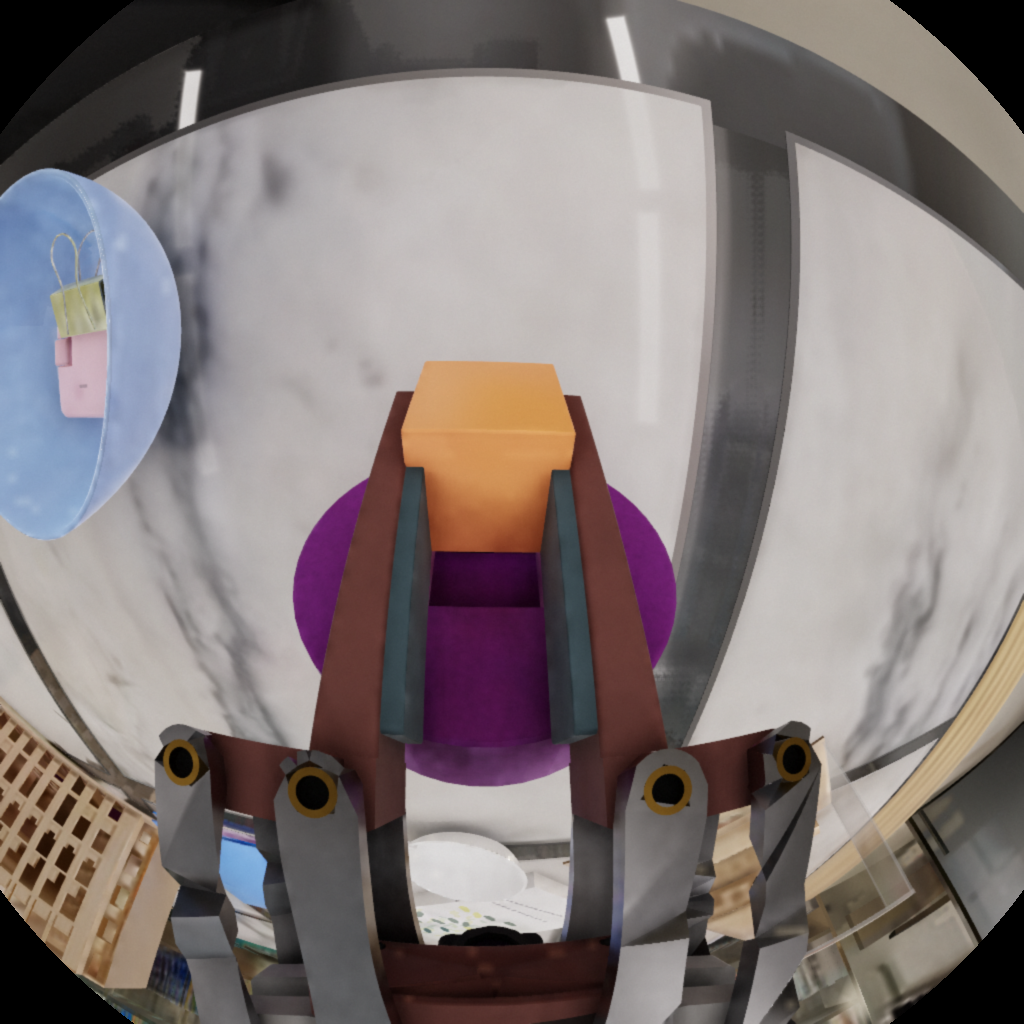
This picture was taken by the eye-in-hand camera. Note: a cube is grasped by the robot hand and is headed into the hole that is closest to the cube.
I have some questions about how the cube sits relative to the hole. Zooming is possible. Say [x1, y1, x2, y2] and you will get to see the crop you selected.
[300, 350, 650, 700]
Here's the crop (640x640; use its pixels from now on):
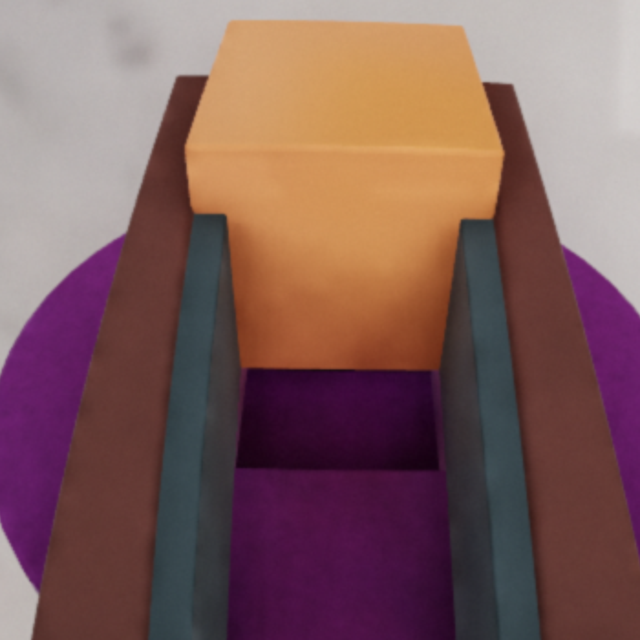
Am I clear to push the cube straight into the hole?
Yes. It's lined up and straight, so push it straight in.
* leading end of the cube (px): (340, 281)
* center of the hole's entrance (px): (338, 373)
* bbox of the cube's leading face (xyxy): [210, 209, 468, 372]
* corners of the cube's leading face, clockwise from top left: (238, 209), (443, 213), (468, 372), (210, 369)
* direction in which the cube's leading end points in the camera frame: [-0.05, 0.76, 0.65]
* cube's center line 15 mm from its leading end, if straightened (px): (342, 175)
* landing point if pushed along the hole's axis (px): (338, 373)
